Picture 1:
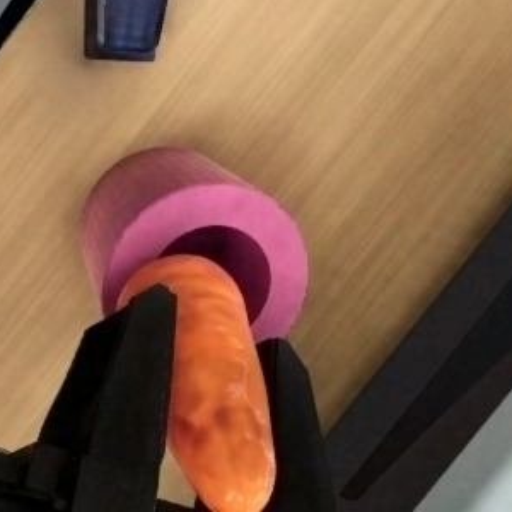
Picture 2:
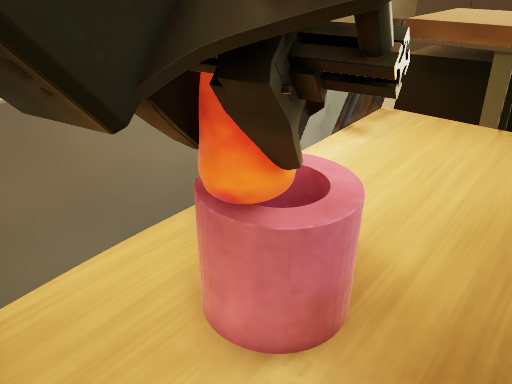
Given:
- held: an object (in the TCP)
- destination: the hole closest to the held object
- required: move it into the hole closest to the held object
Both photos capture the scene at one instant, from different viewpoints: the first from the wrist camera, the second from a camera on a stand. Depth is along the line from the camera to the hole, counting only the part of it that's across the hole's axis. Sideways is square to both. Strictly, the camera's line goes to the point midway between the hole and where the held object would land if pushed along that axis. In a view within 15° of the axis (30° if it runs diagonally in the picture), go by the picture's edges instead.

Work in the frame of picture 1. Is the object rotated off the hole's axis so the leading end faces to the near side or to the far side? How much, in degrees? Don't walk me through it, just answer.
6.0° to the near side
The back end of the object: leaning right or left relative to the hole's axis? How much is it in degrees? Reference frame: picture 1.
8.3° left
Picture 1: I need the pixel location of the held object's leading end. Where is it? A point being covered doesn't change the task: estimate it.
(175, 303)
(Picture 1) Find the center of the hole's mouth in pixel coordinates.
(209, 288)
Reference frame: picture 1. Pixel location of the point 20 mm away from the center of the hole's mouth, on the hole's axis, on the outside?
(237, 323)
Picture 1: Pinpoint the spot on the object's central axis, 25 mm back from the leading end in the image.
(198, 370)
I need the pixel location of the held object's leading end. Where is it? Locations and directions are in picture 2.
(248, 178)
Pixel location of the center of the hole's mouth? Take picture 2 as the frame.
(278, 182)
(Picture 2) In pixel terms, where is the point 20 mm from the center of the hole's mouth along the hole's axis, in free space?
(280, 127)
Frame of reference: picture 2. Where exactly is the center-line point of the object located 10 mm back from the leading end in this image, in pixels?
(246, 153)
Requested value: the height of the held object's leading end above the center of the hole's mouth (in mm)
2.6
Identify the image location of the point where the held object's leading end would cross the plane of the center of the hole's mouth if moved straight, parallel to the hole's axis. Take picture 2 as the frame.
(248, 184)
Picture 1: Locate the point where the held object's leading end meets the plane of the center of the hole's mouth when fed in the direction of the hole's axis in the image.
(172, 299)
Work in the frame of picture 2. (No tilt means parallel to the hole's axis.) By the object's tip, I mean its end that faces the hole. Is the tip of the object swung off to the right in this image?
Yes.
